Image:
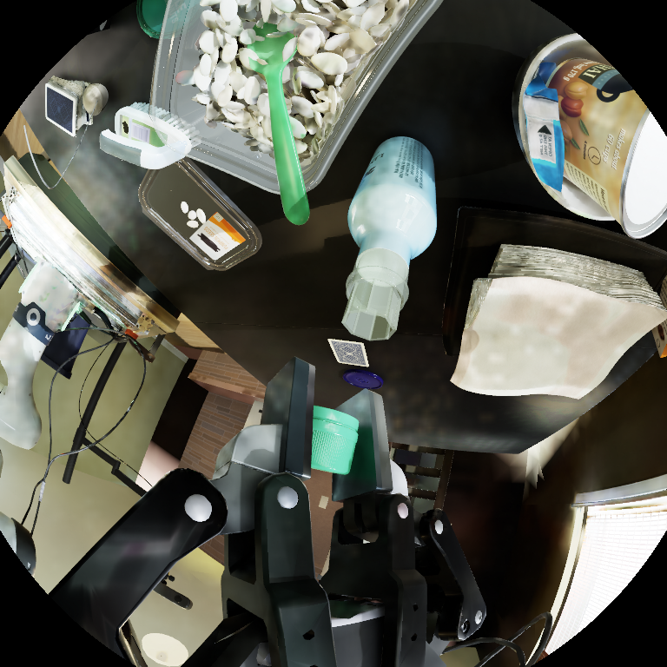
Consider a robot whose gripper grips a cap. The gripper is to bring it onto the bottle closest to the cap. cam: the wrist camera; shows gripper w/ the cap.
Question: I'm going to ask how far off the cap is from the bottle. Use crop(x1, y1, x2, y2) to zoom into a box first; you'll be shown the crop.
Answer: crop(210, 280, 470, 540)
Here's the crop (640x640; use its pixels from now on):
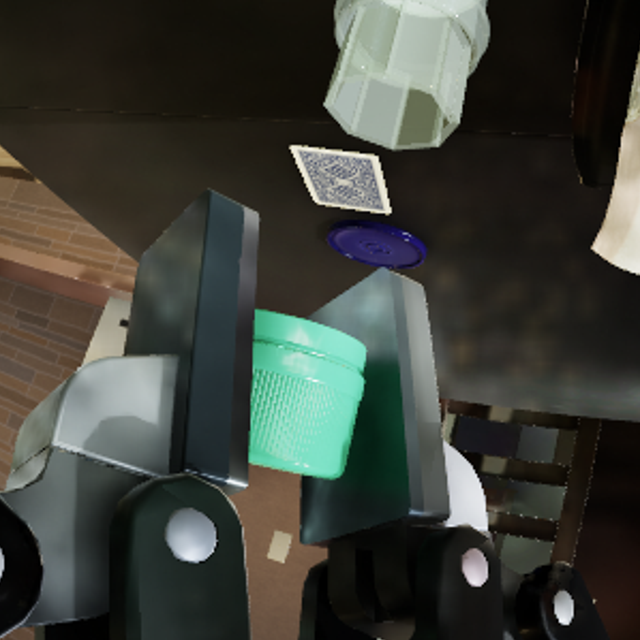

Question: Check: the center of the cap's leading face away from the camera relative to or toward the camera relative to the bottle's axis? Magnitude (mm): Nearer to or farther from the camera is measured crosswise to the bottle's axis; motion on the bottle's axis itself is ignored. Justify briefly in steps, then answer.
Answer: Leading end at (278, 334), bottle at (390, 114)
Gap along the axis ≈ 34.7 mm
Pushed straight on, it lands at (339, 127)
Its miss has a component of 26.4 px away from the camera
Scale that way ≈ 3.39 px/mm
Offset = 26.4 / 3.39 = 7.8 mm
Answer: 7.8 mm away

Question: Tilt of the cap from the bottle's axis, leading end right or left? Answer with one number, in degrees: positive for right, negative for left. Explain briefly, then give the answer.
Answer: Leading end at (278, 334)
10 mm back along its center line: (262, 402)
If it were straight, that would be at (257, 401)
The difference has a component of 4.8 px right
At about 7.42 px/mm, that's 4.8 / 7.42 = 0.6 mm
Its rear end leans asin(0.6 / 10) = 3° that way, so its leading end points left
Answer: -3
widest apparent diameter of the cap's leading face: 181 px
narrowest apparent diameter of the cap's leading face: 38 px
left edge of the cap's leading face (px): (190, 313)
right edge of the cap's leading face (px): (366, 352)
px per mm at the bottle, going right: 6.7
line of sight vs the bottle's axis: 57°
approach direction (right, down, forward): [0.27, -0.83, 0.49]
